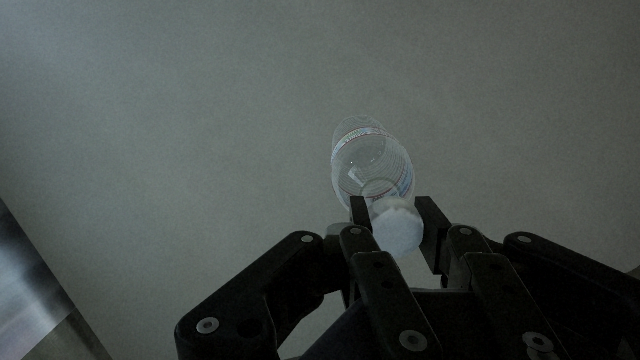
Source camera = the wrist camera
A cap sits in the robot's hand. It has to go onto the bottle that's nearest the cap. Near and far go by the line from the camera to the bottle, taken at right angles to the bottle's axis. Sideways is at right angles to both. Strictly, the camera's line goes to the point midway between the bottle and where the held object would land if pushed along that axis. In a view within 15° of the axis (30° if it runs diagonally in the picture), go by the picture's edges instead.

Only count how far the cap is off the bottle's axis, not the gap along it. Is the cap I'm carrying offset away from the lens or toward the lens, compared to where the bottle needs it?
It's offset toward the lens.
